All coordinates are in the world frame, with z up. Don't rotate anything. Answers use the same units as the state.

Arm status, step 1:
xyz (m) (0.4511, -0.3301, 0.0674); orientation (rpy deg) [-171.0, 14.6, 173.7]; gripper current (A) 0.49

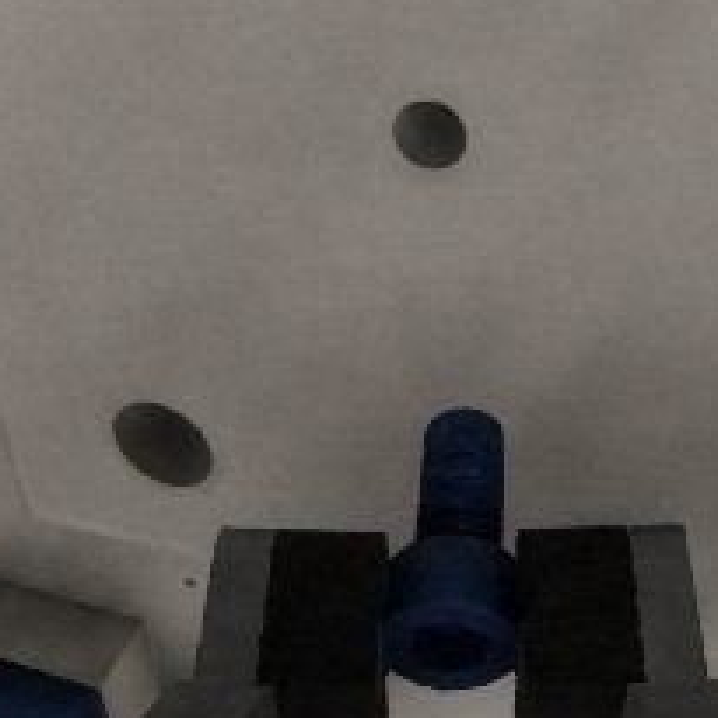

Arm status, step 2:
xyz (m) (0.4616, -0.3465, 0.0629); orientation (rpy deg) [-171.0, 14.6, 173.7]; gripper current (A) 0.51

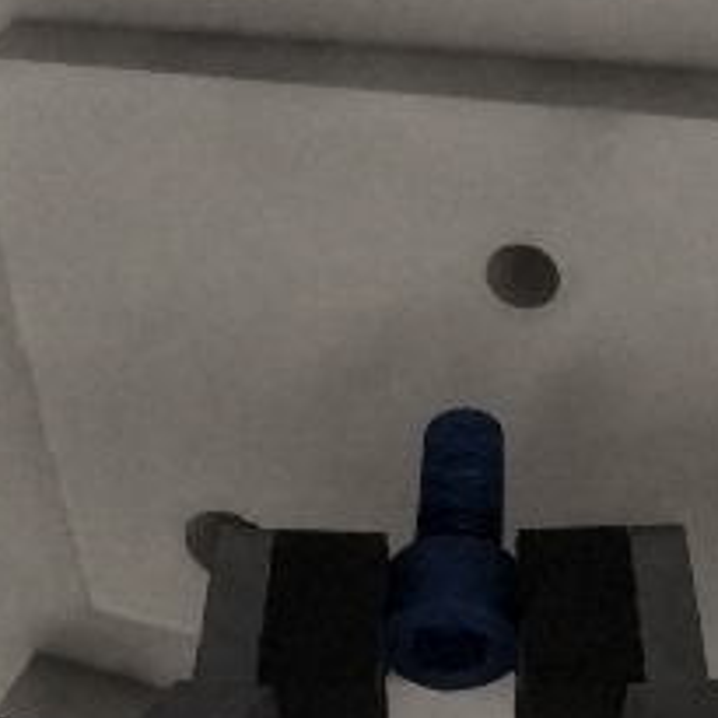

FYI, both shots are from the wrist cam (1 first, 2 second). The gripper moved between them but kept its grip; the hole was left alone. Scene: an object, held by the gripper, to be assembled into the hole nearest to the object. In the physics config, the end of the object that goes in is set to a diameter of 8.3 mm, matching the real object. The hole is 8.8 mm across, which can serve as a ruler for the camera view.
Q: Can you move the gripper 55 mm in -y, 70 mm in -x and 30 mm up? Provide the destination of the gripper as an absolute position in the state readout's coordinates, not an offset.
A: (0.3916, -0.4015, 0.0929)
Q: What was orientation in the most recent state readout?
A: [-171.0, 14.6, 173.7]
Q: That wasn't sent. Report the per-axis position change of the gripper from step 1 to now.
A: (0.0105, -0.0164, -0.0045)
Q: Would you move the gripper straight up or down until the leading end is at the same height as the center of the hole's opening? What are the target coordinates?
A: (0.4616, -0.3465, 0.0371)
